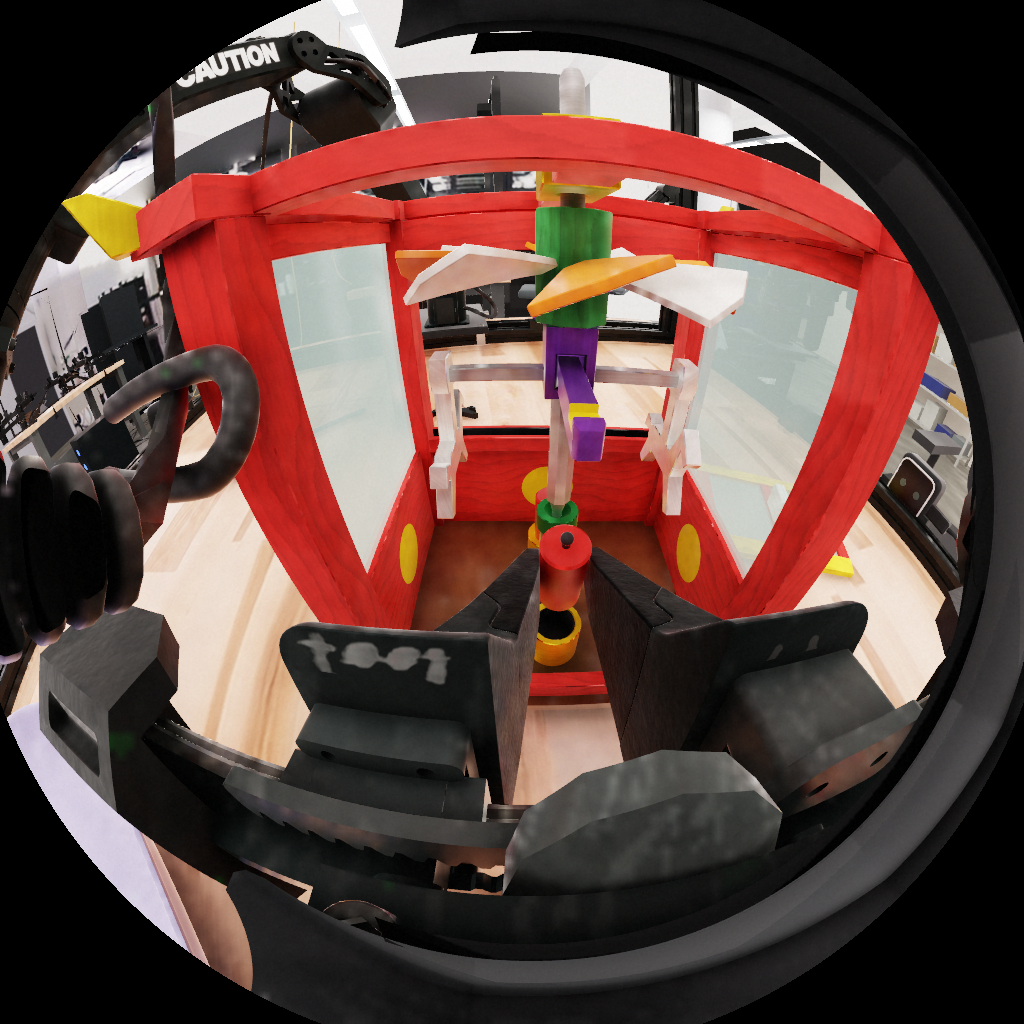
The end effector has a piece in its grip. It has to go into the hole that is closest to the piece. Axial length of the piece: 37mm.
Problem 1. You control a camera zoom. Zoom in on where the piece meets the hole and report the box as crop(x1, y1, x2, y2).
crop(480, 430, 730, 680)
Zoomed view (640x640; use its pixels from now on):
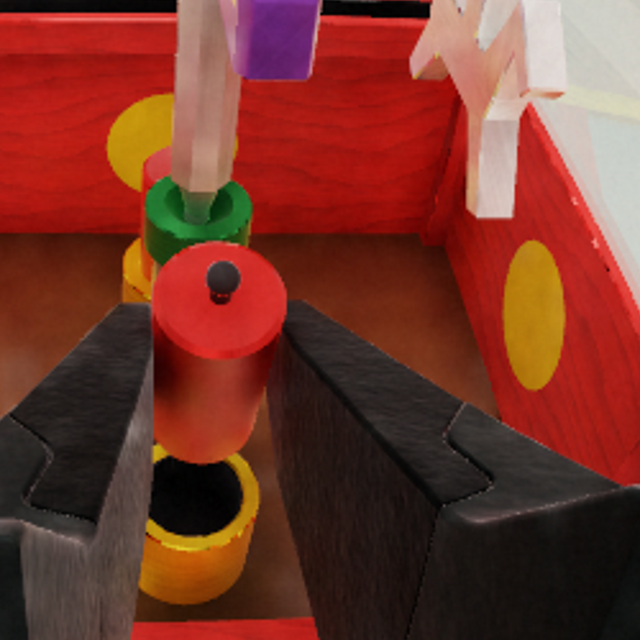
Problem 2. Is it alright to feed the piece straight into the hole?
Not yet. Tilt the piece's rear end 14 degrees away from the camera, pivoting on its leading end. Then guide it straight in.
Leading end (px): [200, 415]
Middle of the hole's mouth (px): [191, 491]
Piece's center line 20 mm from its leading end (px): [212, 347]
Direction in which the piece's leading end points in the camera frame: [0.04, 0.57, 0.82]
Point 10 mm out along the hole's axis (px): [196, 452]
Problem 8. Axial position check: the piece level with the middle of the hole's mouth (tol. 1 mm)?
No
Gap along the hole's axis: 19 mm
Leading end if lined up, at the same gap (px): [201, 414]
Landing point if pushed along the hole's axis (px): [191, 492]
